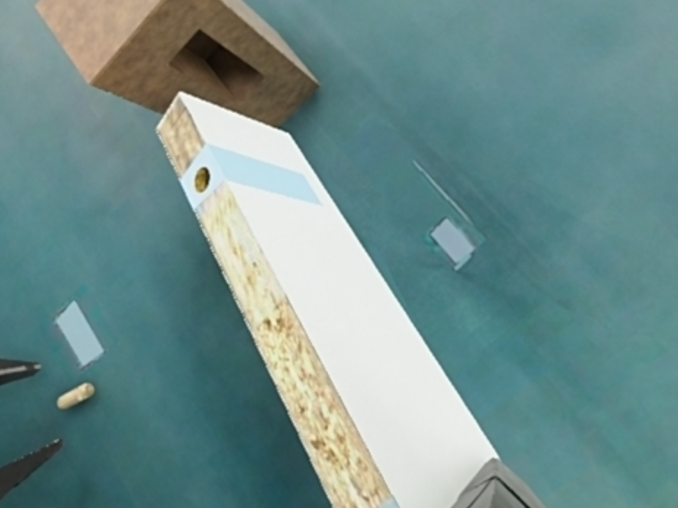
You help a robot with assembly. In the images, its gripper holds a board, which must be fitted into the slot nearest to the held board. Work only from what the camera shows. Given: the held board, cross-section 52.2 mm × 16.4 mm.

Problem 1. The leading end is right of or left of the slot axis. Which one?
left
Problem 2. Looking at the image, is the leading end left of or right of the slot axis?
left
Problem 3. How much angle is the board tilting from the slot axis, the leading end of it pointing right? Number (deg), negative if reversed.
+5
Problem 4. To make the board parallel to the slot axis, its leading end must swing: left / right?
left
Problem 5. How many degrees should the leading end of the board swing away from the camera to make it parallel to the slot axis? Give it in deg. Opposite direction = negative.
-16
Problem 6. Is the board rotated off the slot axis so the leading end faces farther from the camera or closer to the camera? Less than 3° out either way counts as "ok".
farther
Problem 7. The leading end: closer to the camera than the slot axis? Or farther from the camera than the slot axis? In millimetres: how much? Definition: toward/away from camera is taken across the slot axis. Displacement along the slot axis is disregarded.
closer, 10.1 mm
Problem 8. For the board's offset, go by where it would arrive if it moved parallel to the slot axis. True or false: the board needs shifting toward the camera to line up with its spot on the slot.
False
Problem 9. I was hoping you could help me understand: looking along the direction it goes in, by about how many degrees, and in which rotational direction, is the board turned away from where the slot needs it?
12° counterclockwise
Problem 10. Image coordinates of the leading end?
x=227, y=131
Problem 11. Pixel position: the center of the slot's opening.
x=221, y=71
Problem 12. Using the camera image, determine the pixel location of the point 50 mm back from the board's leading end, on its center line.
x=282, y=229
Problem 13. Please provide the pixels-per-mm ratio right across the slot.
2.5
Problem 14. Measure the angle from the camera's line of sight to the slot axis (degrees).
56°
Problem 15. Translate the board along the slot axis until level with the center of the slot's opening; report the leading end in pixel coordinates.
x=187, y=78
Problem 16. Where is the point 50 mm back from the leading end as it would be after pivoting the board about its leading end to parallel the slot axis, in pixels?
x=304, y=234
